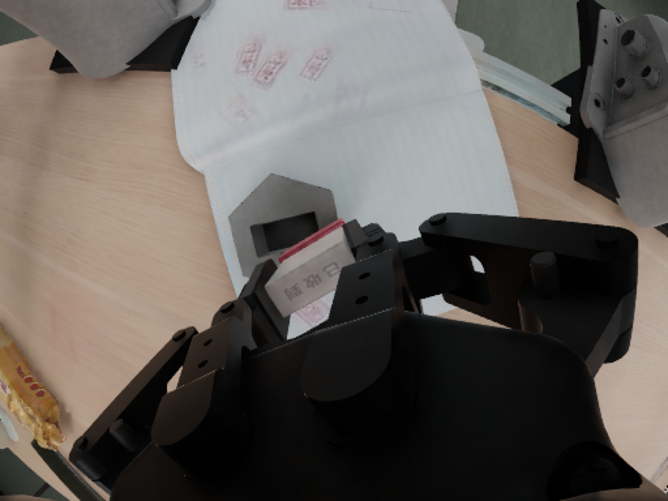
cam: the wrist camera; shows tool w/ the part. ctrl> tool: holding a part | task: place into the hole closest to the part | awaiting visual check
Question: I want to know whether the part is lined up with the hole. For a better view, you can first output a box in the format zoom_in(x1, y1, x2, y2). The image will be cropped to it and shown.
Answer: zoom_in(180, 110, 450, 380)
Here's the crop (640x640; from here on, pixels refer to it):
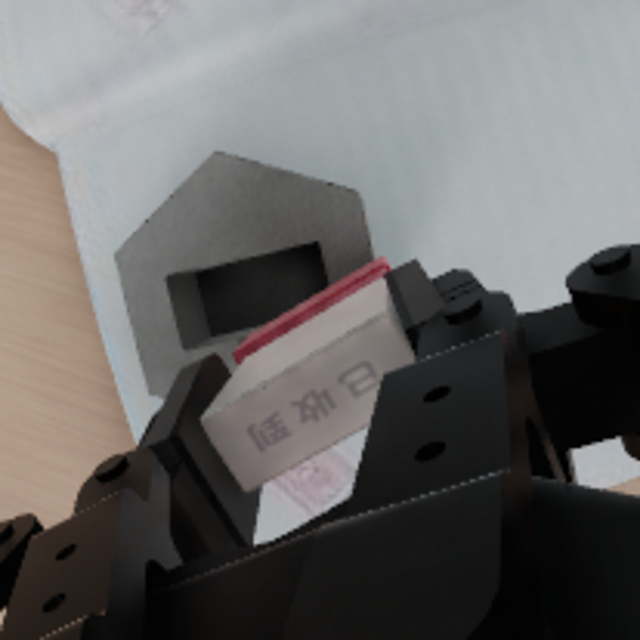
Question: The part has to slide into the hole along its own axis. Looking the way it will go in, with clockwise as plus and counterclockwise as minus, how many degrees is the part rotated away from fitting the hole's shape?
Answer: -18°
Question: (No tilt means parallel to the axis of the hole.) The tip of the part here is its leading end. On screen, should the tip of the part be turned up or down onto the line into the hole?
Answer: down
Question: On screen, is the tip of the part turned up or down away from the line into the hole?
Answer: up
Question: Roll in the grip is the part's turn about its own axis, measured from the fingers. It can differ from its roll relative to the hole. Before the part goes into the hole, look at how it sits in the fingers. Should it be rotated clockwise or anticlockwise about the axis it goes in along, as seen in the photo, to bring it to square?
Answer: It should be rotated clockwise.
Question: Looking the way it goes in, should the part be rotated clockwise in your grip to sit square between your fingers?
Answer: Yes
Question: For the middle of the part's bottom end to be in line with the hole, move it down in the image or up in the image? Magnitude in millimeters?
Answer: up, 8 mm
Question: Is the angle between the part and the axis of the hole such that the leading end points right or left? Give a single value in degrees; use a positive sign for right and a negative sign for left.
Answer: -1
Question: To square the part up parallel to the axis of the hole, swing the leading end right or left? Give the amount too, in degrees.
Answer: right, 1°
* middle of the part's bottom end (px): [334, 328]
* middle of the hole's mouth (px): [248, 295]
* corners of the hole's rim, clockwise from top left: [164, 275], [317, 237], [336, 316], [183, 352]
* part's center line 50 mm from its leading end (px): [320, 381]
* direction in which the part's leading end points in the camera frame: [0.01, -0.19, 0.98]
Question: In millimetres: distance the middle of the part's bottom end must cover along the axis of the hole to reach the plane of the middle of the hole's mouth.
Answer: Can't tell exactly from nearly end-on: probably 0 to 6 mm. A look from the side would help.
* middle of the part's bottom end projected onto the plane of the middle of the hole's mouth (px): [335, 328]
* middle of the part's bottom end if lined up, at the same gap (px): [247, 295]
